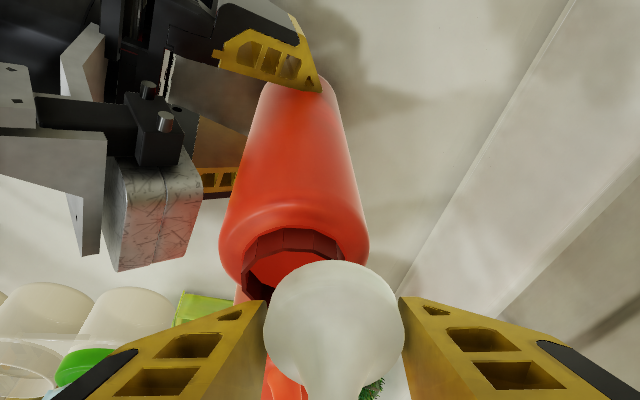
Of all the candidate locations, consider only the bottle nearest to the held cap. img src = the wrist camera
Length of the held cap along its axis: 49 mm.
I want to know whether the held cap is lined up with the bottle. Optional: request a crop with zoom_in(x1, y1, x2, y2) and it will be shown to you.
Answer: zoom_in(220, 120, 500, 400)
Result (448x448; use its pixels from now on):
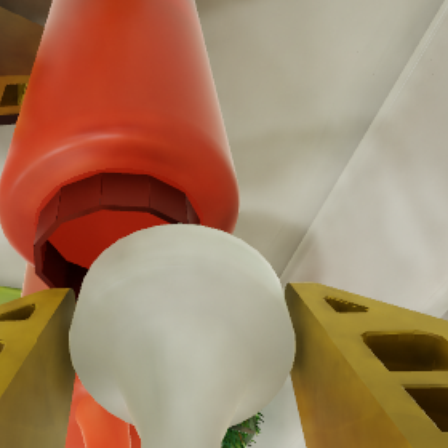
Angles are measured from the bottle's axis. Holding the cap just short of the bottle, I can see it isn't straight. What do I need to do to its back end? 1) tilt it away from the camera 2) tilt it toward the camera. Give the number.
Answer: 1
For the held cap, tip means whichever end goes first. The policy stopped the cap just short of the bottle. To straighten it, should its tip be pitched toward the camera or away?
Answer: Its tip should be pitched toward the camera.
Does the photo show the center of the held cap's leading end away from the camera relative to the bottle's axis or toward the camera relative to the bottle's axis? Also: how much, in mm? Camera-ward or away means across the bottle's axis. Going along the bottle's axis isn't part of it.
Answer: 5.4 mm away
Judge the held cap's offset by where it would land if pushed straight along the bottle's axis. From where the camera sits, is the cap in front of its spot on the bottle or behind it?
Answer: behind
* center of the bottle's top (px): (118, 264)
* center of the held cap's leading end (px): (181, 307)
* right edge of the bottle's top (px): (204, 260)
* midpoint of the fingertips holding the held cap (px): (179, 308)
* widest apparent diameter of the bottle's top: 170 px
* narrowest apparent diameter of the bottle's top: 104 px
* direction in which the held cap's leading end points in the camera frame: [0.04, -0.36, 0.93]
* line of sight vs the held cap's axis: 41°
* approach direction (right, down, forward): [-0.05, -0.62, 0.78]
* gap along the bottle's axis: 7.1 mm
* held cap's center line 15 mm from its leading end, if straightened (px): (188, 385)
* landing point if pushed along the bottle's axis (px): (178, 277)
